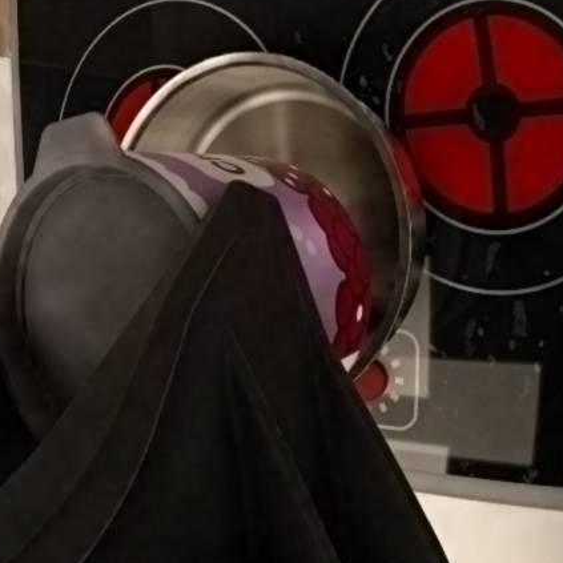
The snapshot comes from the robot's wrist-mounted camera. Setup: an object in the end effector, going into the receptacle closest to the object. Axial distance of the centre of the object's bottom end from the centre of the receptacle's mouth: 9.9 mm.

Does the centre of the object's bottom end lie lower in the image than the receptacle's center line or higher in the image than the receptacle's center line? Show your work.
Leading end at (251, 288), receptacle at (234, 238)
Gap along the axis ≈ 9.9 mm
Pushed straight in, it lands at (272, 283)
Its miss has a component of 51.1 px down in the image
Scale that way ≈ 3.86 px/mm
Offset = 51.1 / 3.86 = 13.2 mm
Answer: Lower
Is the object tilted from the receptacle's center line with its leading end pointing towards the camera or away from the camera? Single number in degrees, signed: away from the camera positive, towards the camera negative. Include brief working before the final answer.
If it were straight, the object would be seen about 33° from end-on
It's seen about 34° from end-on
Its tail end leans 34 - 33 = 1° away from the camera, so its leading end points towards the camera
Answer: -1
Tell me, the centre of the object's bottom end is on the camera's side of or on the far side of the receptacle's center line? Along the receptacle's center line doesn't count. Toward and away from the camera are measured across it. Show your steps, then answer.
Leading end at (251, 288), receptacle at (234, 238)
Gap along the axis ≈ 9.9 mm
Pushed straight in, it lands at (272, 283)
Its miss has a component of 30.8 px towards the camera
Scale that way ≈ 3.21 px/mm
Offset = 30.8 / 3.21 = 9.6 mm
Answer: Camera's side
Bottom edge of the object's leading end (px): (268, 415)
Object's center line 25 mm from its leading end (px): (188, 302)
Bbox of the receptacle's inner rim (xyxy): [108, 61, 400, 412]
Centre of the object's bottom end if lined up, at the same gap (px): (212, 240)
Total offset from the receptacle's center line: 16.4 mm
